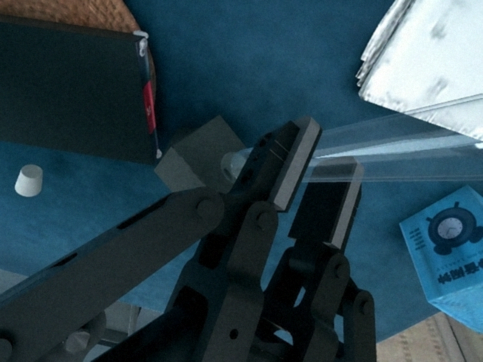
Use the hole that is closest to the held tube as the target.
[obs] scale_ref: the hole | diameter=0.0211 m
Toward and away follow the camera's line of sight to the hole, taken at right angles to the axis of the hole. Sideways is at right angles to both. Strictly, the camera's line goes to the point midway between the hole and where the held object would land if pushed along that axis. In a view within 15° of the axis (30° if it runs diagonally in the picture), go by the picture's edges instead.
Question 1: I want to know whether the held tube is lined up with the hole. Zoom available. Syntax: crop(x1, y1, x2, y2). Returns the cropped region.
crop(190, 130, 290, 230)
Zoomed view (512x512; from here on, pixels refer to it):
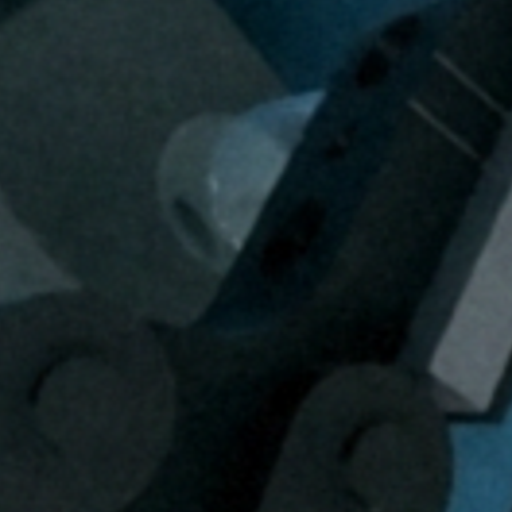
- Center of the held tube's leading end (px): [283, 186]
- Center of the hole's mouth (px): [237, 195]
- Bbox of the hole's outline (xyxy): [165, 121, 306, 272]
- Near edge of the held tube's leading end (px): [216, 227]
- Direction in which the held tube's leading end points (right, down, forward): [-0.46, 0.01, 0.89]
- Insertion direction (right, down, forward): [-0.51, 0.32, 0.80]
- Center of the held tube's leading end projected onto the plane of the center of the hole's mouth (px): [207, 238]
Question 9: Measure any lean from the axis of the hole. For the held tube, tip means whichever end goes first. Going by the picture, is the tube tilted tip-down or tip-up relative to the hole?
tip-up
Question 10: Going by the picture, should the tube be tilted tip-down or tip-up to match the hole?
tip-down
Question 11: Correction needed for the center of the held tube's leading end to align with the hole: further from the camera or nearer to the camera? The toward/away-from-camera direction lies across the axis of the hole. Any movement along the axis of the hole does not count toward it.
Further
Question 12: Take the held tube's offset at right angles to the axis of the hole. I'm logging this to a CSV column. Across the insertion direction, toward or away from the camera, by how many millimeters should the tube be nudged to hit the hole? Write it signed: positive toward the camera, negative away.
-8.0
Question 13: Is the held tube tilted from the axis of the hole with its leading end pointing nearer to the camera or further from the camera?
Further
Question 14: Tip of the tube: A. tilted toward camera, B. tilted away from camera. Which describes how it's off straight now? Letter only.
B
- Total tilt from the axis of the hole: 19°
